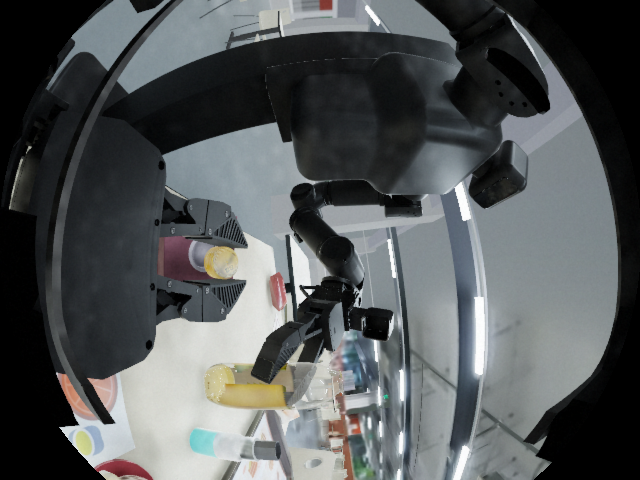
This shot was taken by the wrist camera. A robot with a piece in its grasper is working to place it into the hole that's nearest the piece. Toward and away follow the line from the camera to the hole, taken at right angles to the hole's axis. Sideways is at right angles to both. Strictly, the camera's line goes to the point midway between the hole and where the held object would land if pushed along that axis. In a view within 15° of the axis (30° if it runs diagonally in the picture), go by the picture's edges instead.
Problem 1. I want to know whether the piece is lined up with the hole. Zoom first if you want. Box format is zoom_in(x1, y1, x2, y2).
zoom_in(160, 220, 260, 320)
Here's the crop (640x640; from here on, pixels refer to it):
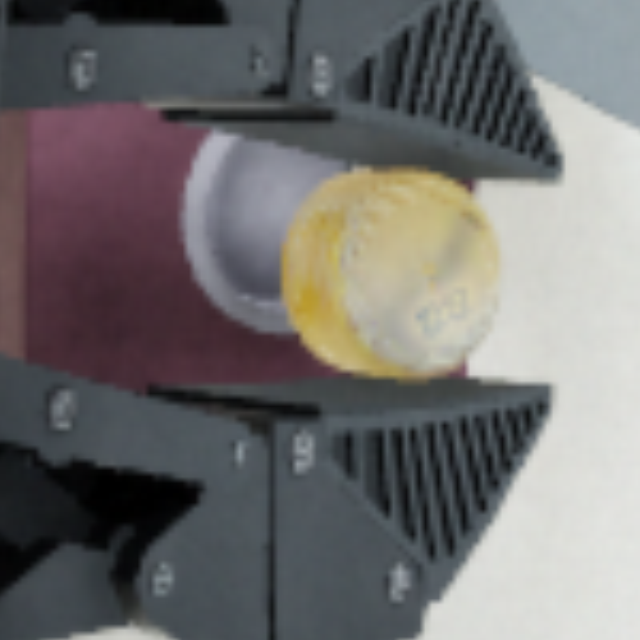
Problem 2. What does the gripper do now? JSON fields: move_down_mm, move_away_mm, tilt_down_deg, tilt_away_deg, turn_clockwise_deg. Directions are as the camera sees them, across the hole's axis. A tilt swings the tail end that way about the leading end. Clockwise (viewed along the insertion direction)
{"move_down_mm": -4.3, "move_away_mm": -3.4, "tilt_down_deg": 10, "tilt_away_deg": -1, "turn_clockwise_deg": 0}
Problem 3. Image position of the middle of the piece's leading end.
(366, 271)
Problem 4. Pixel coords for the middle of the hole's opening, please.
(295, 212)
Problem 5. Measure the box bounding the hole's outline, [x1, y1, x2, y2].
[204, 112, 381, 311]
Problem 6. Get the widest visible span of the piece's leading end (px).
203
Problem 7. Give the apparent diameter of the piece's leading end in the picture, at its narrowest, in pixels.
167
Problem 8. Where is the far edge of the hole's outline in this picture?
(374, 246)
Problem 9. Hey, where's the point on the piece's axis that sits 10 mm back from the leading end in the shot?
(401, 274)
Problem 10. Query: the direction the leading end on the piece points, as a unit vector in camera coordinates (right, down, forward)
[-0.85, 0.04, 0.53]
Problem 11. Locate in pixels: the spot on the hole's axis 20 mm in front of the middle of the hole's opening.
(346, 233)
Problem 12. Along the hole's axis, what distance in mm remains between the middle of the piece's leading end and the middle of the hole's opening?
24.2 mm
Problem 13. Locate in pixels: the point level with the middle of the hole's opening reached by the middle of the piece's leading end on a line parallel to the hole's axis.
(302, 243)
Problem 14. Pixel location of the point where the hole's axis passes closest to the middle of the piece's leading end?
(358, 237)
